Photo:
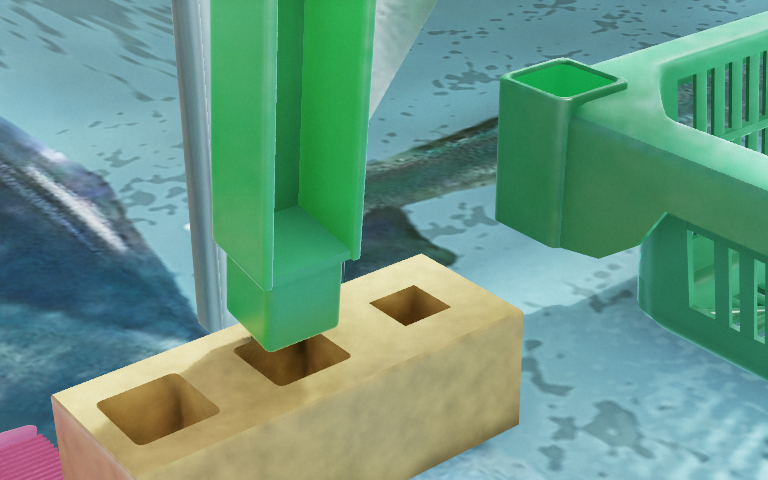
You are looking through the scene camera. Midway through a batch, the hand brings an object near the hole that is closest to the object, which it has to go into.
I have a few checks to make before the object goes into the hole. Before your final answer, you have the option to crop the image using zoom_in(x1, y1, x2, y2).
zoom_in(30, 0, 490, 460)
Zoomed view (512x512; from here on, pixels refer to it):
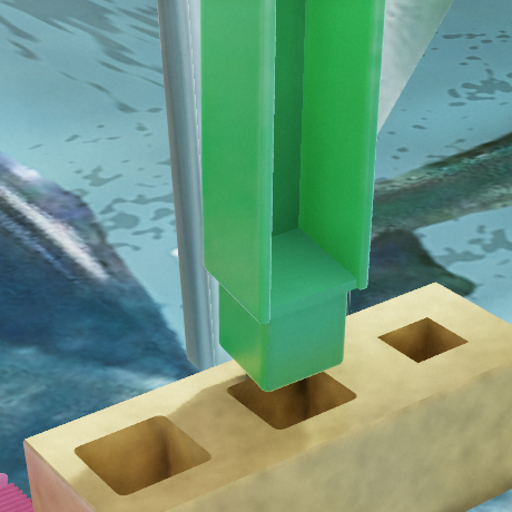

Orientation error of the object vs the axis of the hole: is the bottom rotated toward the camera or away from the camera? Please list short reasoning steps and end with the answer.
If it were straight, the object would be seen about 60° from end-on
It's seen about 52° from end-on
Its upper end leans 60 - 52 = 8° toward the camera, so its bottom points away from the camera
Answer: Away

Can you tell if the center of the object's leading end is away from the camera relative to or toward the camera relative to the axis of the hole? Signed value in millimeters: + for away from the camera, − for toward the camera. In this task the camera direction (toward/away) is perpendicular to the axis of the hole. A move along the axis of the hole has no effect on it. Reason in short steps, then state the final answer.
Bottom at [280, 355], hole at [291, 393]
Gap along the axis ≈ 5.4 mm
Pushed straight in, it lands at [282, 381]
Its miss has a component of 11.6 px away from the camera
Scale that way ≈ 2.97 px/mm
Offset = 11.6 / 2.97 = 3.9 mm
Answer: 3.9

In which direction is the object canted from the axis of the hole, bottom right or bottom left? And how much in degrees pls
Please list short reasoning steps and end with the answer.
Bottom at [280, 355]
50 mm back along its center line: [287, 105]
If it were straight, that would be at [266, 88]
The difference has a component of 19.6 px right
At about 6.29 px/mm, that's 19.6 / 6.29 = 3.1 mm
Its upper end leans asin(3.1 / 50) = 4° that way, so its bottom points left
Answer: Left, 4 degrees

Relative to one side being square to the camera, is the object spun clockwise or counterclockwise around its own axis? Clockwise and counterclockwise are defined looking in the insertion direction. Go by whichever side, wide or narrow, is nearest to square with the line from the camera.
Counterclockwise

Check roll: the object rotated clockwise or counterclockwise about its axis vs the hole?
Clockwise

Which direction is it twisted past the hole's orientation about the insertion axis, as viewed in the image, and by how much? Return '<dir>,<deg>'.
clockwise,3
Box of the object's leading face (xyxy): [215, 316, 346, 397]
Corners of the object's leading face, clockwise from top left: [215, 345], [295, 316], [346, 366], [264, 397]
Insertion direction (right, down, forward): [0.01, 0.89, 0.46]
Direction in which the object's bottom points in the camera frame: [-0.06, 0.82, 0.57]
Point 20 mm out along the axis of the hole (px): [286, 292]
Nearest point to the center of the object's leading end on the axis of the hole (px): [290, 366]
